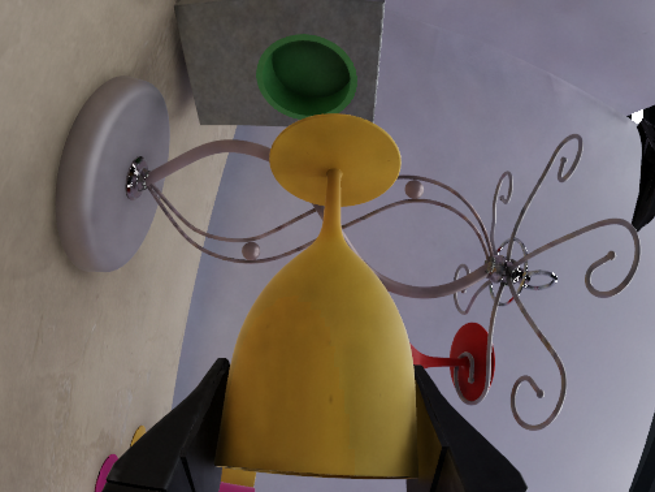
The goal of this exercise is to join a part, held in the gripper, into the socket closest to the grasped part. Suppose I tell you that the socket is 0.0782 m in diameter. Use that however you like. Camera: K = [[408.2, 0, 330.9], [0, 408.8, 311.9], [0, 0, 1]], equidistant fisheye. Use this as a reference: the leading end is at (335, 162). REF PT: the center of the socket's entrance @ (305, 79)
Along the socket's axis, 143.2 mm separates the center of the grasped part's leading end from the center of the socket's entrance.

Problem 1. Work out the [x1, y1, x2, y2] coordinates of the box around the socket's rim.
[263, 40, 350, 115]
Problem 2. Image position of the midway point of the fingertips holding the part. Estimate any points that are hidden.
(320, 385)
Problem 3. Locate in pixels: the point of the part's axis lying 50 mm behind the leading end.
(330, 232)
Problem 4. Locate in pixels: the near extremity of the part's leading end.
(354, 114)
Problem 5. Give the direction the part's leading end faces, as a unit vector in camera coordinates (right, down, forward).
[0.05, -0.91, 0.40]
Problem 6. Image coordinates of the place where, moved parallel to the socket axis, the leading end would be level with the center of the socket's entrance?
(356, 60)
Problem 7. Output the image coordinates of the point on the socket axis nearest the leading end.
(266, 184)
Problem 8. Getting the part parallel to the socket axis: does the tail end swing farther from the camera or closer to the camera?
closer
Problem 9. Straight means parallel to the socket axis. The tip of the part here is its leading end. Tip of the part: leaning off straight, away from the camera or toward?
Toward
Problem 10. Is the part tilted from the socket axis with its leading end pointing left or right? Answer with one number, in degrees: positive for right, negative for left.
-6
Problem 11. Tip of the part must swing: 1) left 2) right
2
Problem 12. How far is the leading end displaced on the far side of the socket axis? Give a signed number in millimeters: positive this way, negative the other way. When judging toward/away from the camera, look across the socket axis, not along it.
-32.6
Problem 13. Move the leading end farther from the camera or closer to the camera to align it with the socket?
farther
